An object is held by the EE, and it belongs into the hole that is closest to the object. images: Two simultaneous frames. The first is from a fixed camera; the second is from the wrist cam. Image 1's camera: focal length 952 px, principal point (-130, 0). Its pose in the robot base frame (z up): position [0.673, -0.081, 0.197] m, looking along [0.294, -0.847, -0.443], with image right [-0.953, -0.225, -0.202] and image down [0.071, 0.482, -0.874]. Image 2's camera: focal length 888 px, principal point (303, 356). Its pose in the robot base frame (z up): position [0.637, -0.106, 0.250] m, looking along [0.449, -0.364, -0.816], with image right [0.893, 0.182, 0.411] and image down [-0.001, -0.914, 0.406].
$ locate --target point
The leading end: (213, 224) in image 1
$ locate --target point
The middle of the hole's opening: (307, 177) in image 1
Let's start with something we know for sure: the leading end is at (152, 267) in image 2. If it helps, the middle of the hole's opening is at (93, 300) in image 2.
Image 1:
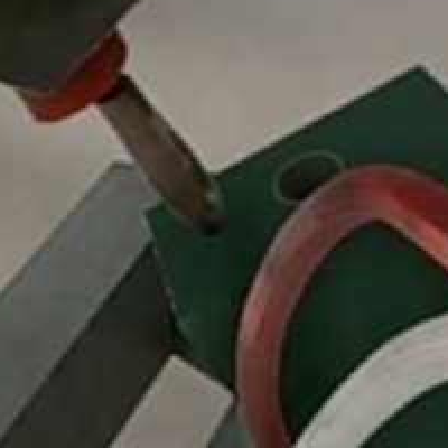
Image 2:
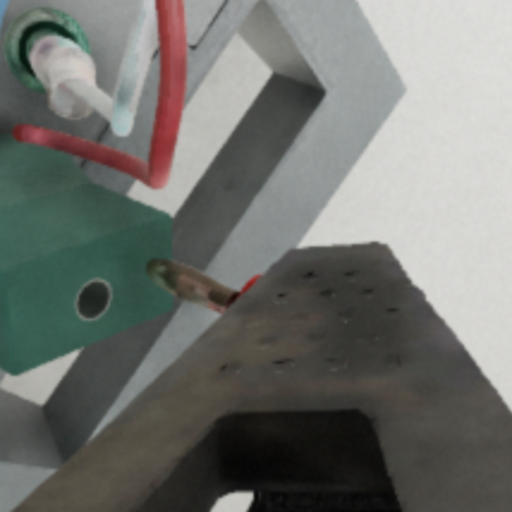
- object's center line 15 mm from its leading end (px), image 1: (111, 81)
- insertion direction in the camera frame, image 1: [0.60, 0.75, 0.27]
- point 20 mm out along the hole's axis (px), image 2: (206, 358)
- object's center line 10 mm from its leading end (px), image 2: (206, 292)
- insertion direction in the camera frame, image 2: [-0.76, -0.36, 0.53]
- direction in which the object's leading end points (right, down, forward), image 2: [-0.76, -0.37, 0.54]
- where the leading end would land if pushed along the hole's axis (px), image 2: (140, 261)
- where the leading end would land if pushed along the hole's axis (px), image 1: (228, 246)
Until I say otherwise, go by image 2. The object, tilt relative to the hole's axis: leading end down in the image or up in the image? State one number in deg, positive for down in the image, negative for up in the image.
0
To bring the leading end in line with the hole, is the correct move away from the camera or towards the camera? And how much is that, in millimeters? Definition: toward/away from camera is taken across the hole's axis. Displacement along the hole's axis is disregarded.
towards, 4 mm
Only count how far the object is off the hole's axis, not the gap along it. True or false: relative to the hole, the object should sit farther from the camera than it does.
False
